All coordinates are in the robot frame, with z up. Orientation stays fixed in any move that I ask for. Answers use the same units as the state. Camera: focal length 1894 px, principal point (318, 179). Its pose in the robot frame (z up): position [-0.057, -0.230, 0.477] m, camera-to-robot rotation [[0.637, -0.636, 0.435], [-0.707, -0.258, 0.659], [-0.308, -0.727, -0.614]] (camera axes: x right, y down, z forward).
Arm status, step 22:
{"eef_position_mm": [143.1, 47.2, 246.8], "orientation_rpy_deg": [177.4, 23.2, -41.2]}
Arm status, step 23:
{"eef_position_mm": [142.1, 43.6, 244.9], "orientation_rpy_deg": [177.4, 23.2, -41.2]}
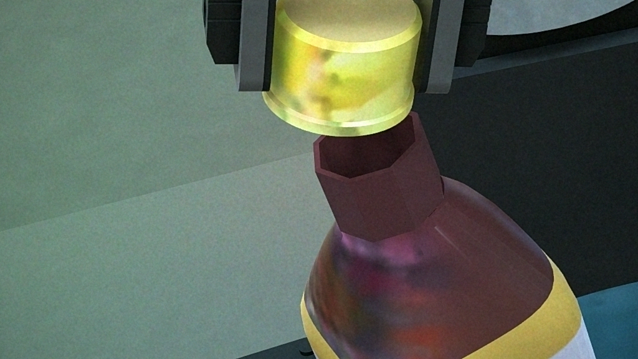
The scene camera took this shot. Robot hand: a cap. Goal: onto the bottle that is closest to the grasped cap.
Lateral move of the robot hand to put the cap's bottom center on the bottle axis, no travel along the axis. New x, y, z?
[151.3, 52.7, 244.9]
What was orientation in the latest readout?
[177.4, 23.2, -41.2]
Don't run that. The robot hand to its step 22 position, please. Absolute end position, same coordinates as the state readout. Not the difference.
[143.1, 47.2, 246.8]
